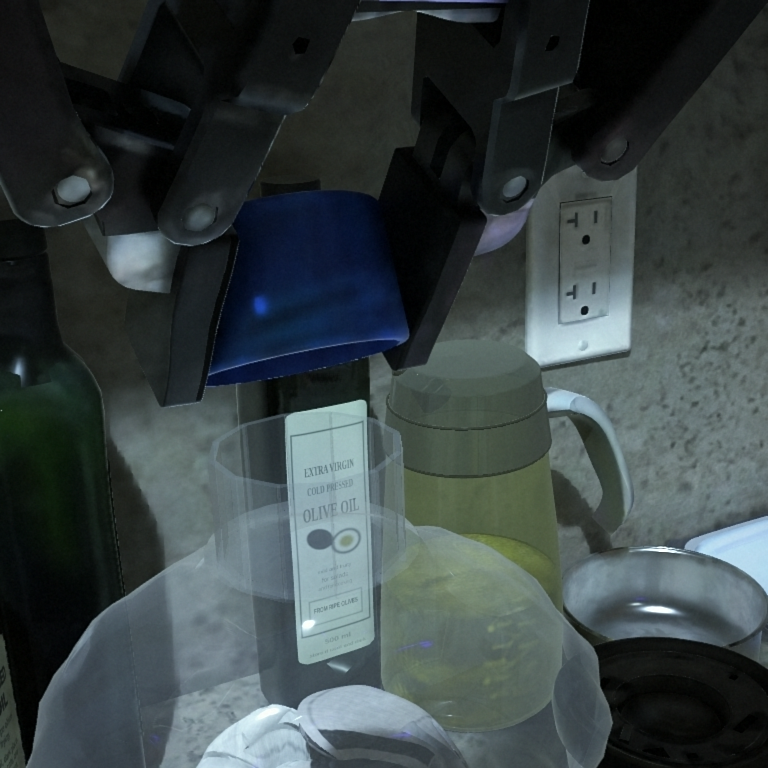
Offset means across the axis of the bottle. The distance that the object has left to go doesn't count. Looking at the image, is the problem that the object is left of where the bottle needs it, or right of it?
It's left of it.
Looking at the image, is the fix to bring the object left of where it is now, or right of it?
The fix is to bring it right.
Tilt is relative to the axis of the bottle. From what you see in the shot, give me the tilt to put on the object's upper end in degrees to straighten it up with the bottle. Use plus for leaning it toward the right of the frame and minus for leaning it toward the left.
8°
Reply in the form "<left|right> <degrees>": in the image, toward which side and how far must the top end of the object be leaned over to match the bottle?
right 8
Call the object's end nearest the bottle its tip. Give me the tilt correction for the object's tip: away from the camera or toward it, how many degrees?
Away from the camera, 24°
